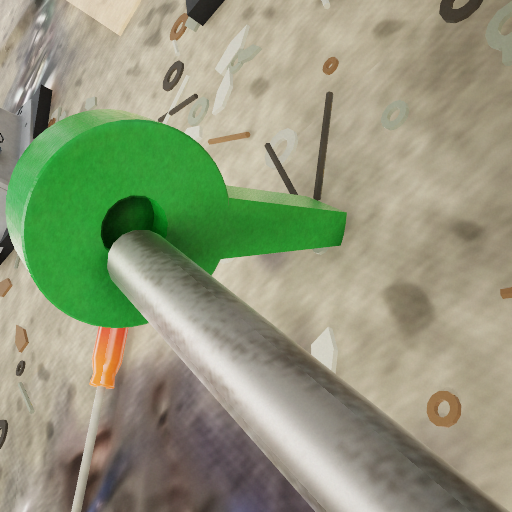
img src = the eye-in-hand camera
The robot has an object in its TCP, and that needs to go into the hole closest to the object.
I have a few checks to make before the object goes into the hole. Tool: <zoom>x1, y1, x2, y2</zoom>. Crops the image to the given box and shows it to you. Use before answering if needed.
<zoom>70, 210, 280, 420</zoom>
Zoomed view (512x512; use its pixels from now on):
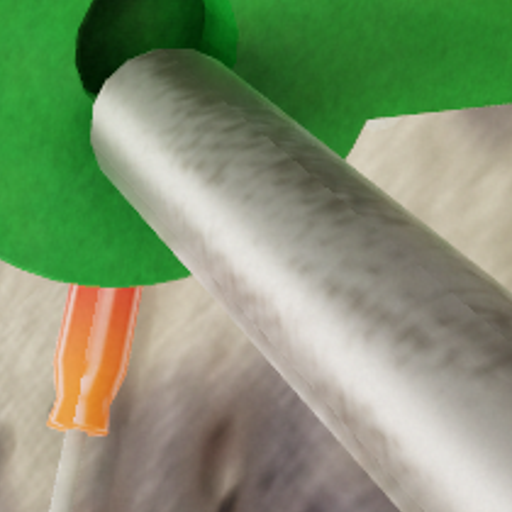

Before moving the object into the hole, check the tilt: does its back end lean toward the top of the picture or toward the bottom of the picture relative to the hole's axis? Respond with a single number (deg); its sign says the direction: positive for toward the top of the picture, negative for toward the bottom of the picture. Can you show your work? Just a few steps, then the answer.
Leading end at [161, 117]
50 mm back along its center line: [316, 264]
If it were straight, that would be at [313, 257]
The difference has a component of 8.1 px toward the bottom of the picture
At about 8.12 px/mm, that's 8.1 / 8.12 = 1.0 mm
Its back end leans asin(1.0 / 50) = 1° that way, so its leading end points toward the top of the picture
Answer: -1

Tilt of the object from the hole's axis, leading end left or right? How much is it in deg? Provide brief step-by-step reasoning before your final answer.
Leading end at [161, 117]
50 mm back along its center line: [316, 264]
If it were straight, that would be at [313, 257]
The difference has a component of 2.9 px right
At about 8.45 px/mm, that's 2.9 / 8.45 = 0.3 mm
Its back end leans asin(0.3 / 50) = 0° that way
Answer: 0 degrees

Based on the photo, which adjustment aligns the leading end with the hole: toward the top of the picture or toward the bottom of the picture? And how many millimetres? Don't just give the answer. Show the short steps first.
Leading end at [161, 117], hole at [158, 46]
Gap along the axis ≈ 0.8 mm
Pushed straight in, it lands at [159, 115]
Its miss has a component of 68.2 px toward the bottom of the picture
Scale that way ≈ 6.88 px/mm
Offset = 68.2 / 6.88 = 9.9 mm
Answer: 9.9 mm up
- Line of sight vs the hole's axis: 25 degrees
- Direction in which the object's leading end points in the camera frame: [-0.50, -0.32, 0.80]
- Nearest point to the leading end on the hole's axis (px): [160, 48]
